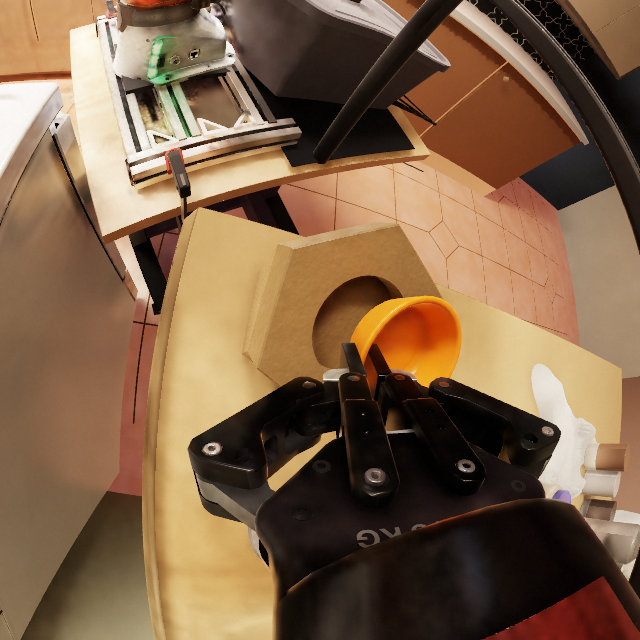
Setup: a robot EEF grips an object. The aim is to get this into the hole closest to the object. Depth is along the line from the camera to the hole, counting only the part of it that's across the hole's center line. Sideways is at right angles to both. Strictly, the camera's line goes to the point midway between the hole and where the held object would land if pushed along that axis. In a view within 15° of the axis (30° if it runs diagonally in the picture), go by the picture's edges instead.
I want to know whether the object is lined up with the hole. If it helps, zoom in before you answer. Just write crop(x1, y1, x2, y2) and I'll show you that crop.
crop(260, 230, 460, 430)
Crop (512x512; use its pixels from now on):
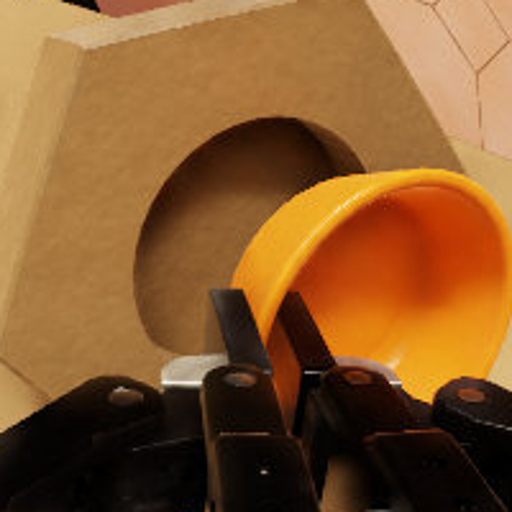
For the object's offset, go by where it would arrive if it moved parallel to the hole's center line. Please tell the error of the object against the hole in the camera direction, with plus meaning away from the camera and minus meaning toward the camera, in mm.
+9 mm
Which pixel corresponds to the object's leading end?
x=329, y=293
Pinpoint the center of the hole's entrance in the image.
x=265, y=257
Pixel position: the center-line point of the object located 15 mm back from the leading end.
x=365, y=317
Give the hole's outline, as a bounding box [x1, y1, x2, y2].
[133, 117, 377, 383]
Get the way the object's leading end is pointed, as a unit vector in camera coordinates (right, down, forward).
[-0.40, -0.32, 0.86]
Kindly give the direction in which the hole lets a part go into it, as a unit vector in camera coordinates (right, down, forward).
[-0.40, -0.30, 0.87]
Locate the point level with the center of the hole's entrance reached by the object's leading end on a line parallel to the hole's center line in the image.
x=290, y=268
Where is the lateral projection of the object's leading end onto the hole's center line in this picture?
x=303, y=281
